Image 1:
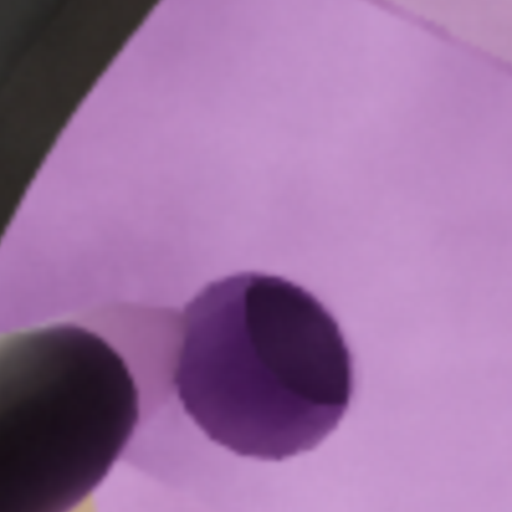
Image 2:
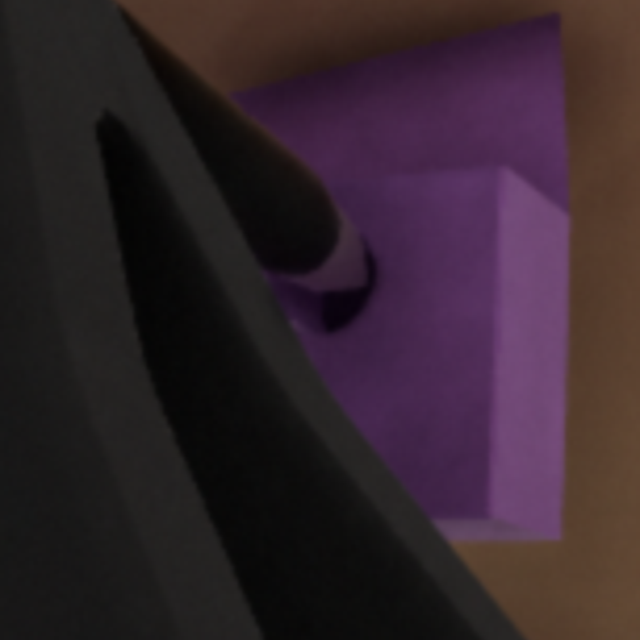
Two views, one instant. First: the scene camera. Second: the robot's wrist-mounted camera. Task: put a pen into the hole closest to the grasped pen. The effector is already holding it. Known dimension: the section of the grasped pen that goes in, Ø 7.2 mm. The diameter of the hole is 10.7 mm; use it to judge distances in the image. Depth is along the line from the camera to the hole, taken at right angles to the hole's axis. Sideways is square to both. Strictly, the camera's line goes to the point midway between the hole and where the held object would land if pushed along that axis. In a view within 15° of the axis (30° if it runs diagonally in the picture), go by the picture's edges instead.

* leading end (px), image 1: (190, 312)
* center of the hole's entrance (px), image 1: (260, 366)
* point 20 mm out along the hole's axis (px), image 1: (117, 465)
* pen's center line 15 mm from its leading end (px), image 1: (68, 395)
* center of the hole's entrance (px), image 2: (321, 277)
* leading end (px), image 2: (367, 285)
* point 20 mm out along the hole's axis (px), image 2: (216, 221)
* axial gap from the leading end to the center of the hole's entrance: 0.2 mm
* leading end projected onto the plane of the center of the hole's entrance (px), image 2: (368, 286)
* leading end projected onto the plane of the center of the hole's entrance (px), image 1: (192, 311)

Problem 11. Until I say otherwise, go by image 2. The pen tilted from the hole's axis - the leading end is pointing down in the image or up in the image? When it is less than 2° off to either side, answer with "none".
down

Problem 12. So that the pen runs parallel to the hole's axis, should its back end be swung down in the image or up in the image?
down

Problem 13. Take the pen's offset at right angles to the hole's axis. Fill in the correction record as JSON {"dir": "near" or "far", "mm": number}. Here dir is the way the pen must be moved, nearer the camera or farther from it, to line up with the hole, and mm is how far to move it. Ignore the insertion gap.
{"dir": "far", "mm": 4.7}

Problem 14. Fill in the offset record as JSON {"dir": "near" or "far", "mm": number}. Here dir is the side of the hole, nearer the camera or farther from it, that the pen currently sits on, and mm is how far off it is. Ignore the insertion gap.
{"dir": "near", "mm": 4.7}
